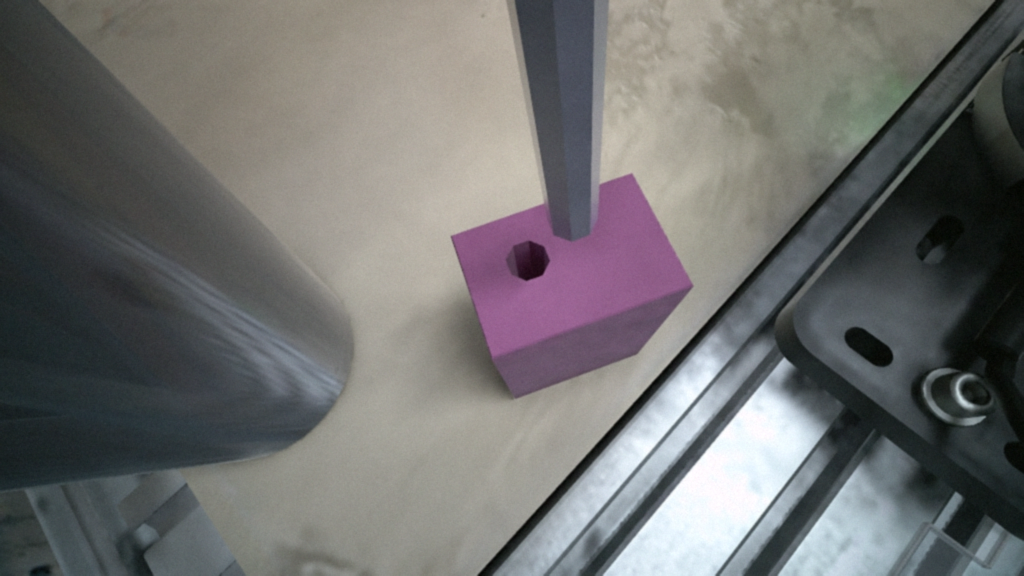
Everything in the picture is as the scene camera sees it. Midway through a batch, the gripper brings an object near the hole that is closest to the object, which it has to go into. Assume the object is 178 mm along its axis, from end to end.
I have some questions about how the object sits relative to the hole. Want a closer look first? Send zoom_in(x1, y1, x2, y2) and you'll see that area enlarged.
zoom_in(370, 60, 700, 390)
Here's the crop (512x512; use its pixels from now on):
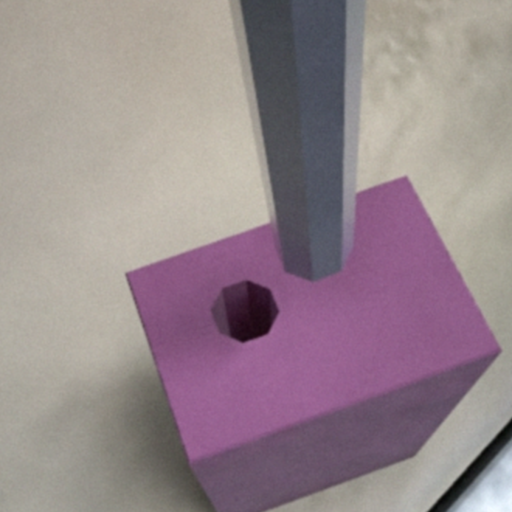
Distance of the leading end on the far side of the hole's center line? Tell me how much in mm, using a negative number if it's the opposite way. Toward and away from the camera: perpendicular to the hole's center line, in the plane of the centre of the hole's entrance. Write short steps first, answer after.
Leading end at [313, 249], hole at [244, 310]
Gap along the axis ≈ 19.2 mm
Pushed straight in, it lands at [306, 329]
Its miss has a component of 19.8 px to the near side
Scale that way ≈ 7.64 px/mm
Offset = 19.8 / 7.64 = 2.6 mm
Answer: -2.6
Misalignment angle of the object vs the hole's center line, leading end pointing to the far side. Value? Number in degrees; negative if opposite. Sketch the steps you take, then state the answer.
Leading end at [313, 249]
20 mm back along its center line: [304, 116]
If it were straight, that would be at [327, 101]
The difference has a component of 13.1 px to the near side
At about 12.24 px/mm, that's 13.1 / 12.24 = 1.1 mm
Its top leans asin(1.1 / 20) = 3° that way, so its leading end points to the far side
Answer: 3
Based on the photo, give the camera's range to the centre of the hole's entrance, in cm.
8.5 cm
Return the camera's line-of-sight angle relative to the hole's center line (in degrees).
24°
